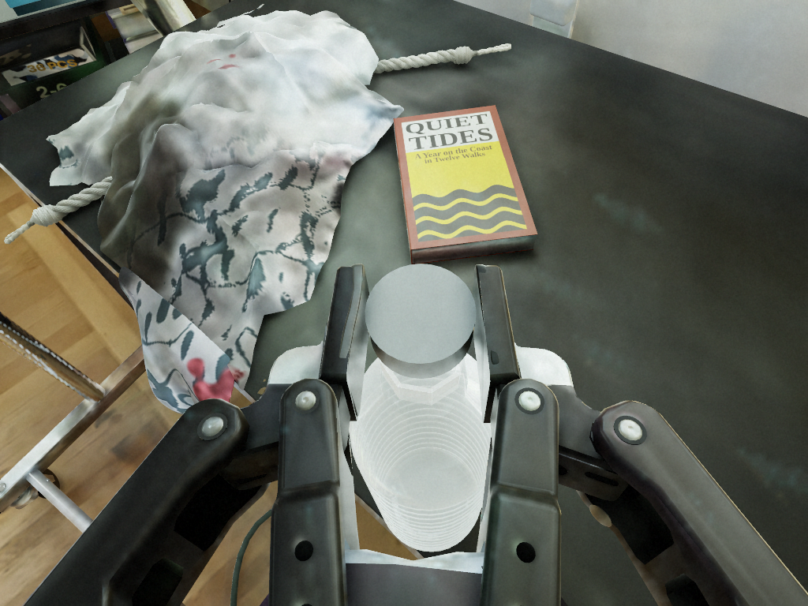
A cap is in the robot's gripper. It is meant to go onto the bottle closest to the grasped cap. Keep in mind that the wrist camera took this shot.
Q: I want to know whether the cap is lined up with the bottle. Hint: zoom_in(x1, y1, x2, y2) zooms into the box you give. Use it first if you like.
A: zoom_in(330, 250, 530, 450)
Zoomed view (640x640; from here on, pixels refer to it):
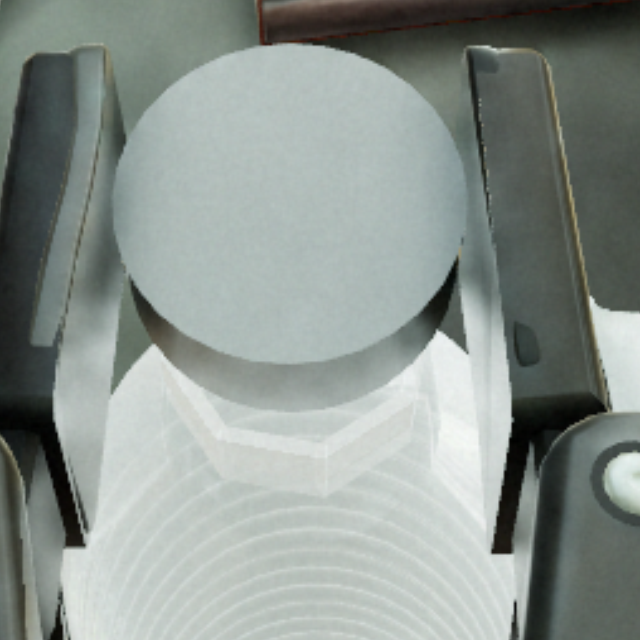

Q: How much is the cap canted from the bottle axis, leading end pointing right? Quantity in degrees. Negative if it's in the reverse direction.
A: 0

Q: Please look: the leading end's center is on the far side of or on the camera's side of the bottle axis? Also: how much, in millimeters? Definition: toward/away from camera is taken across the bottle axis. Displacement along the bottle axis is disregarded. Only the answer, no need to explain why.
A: 6 mm to the far side

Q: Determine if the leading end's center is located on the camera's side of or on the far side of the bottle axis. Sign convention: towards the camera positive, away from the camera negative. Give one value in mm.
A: -6

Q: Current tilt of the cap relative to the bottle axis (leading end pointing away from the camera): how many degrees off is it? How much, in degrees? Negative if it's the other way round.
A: 7

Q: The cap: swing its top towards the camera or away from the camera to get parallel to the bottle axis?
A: away

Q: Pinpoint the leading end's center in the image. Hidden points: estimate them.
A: (291, 254)

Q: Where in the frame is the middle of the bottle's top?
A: (295, 332)

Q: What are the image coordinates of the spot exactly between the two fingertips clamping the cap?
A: (291, 116)

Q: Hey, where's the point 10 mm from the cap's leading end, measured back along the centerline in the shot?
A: (289, 205)

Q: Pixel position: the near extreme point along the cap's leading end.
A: (299, 412)

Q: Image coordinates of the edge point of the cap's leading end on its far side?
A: (283, 111)

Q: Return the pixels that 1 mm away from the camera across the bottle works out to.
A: 9.9

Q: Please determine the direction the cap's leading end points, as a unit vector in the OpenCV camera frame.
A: [0.05, 0.46, 0.89]

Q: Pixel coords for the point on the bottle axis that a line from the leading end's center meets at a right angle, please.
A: (294, 309)

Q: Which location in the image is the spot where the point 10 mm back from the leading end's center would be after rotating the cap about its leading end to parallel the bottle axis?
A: (288, 193)

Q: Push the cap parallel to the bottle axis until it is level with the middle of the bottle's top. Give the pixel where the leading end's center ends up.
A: (292, 278)
